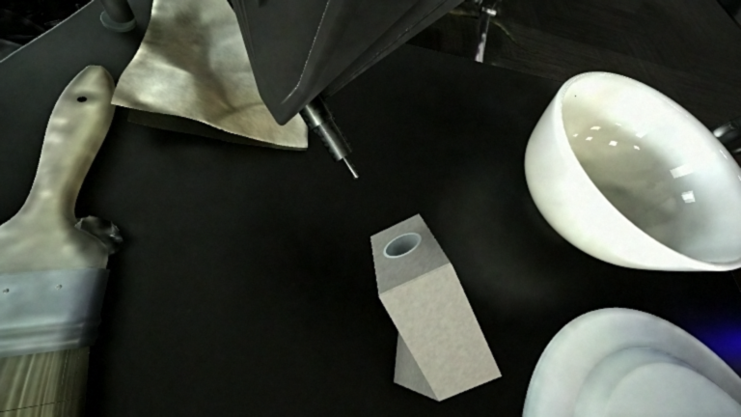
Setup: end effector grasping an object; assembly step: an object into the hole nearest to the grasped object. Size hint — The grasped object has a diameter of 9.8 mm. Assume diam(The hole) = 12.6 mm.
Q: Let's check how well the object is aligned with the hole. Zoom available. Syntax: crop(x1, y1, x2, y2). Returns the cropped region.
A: crop(210, 40, 480, 310)
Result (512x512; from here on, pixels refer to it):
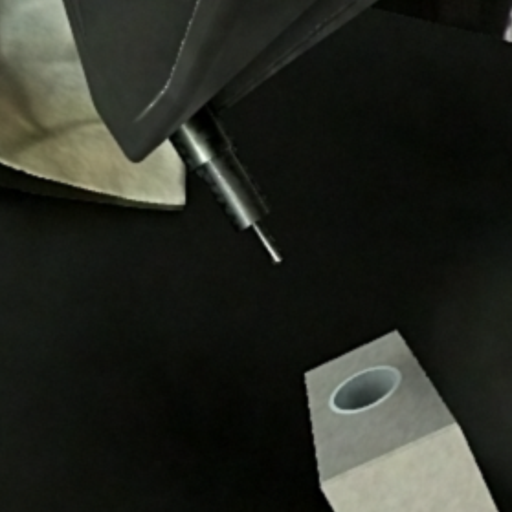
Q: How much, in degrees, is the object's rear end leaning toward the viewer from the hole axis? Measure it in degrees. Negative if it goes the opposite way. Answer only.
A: -4
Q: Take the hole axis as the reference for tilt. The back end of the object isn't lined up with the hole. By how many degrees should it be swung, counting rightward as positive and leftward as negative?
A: +5°
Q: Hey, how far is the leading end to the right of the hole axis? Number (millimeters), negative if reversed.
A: -3.2
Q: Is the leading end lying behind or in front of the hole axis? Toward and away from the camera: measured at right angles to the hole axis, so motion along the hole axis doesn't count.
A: Behind
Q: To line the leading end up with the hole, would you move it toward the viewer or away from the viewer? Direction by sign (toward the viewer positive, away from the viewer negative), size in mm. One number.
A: 8.3
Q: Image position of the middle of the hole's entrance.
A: (364, 388)
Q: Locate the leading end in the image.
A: (281, 264)
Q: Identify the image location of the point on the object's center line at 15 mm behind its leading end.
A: (236, 193)
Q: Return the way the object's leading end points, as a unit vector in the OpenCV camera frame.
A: [0.52, 0.82, 0.24]
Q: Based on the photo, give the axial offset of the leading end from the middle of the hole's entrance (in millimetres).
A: 26.5
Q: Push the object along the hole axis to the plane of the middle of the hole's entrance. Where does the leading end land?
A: (340, 379)
